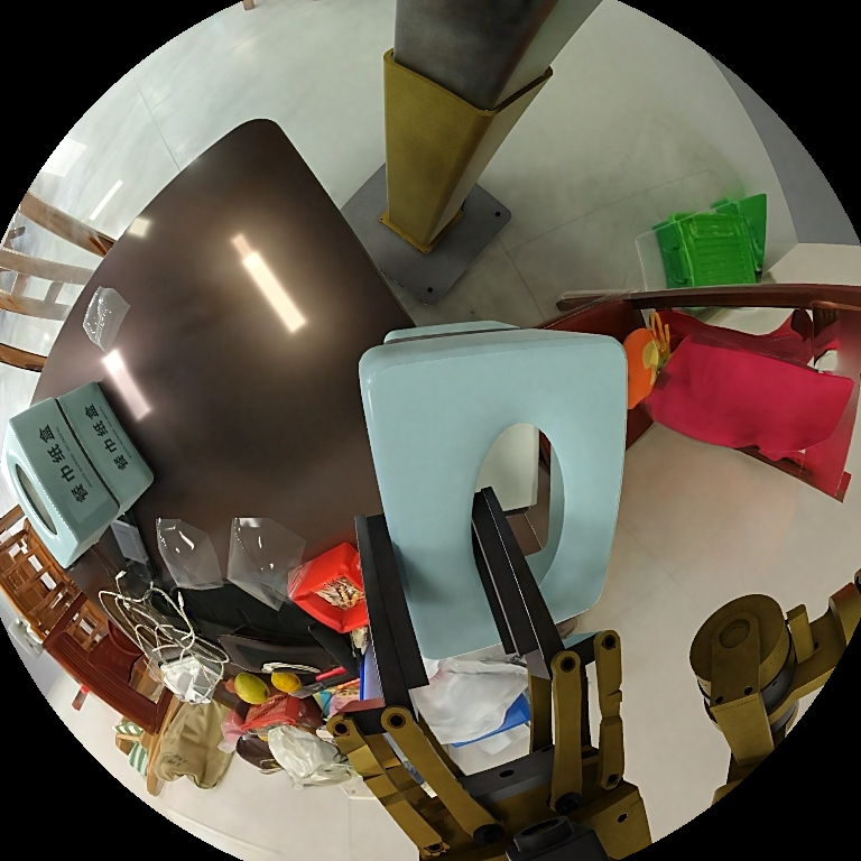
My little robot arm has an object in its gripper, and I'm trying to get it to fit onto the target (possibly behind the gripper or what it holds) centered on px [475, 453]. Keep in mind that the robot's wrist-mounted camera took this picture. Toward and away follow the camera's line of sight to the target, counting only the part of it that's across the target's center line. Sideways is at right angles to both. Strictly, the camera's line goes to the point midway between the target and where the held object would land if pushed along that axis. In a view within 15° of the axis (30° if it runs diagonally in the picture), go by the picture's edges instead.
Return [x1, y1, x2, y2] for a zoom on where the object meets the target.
[260, 270, 620, 630]
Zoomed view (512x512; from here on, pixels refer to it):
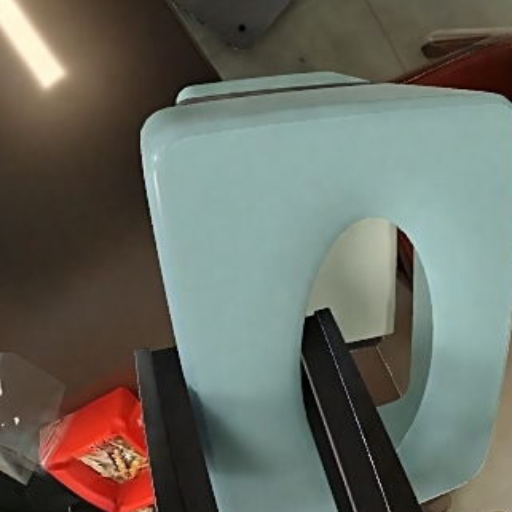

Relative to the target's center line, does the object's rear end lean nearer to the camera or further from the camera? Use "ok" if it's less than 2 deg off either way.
ok

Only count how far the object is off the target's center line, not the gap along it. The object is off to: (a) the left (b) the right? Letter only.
a

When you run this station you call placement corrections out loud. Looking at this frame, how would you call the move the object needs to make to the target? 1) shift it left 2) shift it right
2

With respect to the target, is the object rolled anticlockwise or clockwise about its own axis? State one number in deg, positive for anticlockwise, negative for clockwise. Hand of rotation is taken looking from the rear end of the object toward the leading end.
0
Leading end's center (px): [303, 286]
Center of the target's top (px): [306, 261]
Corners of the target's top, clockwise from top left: [190, 166], [397, 141], [394, 334], [221, 366]
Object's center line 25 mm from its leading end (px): [324, 310]
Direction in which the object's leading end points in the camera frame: [-0.19, -0.25, 0.95]
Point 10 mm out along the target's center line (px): [311, 270]
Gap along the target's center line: 19.4 mm
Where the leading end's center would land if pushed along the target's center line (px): [293, 267]
